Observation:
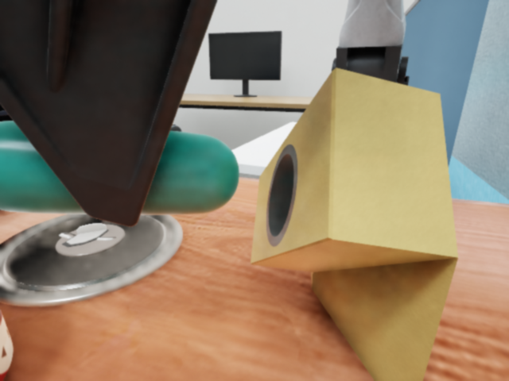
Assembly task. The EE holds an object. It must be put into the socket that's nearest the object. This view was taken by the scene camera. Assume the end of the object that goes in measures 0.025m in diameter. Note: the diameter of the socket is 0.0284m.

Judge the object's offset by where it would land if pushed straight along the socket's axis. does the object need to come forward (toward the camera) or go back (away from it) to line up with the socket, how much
back, 3.4 mm

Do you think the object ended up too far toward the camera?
Yes

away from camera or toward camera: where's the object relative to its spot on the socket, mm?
toward camera, 3.4 mm

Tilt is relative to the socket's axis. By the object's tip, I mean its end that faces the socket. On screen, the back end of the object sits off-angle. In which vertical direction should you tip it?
Up

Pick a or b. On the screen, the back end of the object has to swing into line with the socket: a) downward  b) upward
b

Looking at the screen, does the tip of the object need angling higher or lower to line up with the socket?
Lower

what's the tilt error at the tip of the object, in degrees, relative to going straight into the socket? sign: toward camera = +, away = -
-4.3°

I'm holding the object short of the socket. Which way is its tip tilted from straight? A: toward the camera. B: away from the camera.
B

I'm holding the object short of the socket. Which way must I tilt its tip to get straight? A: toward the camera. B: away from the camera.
A

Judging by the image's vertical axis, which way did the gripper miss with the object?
Up

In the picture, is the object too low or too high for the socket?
It's too high in the picture.
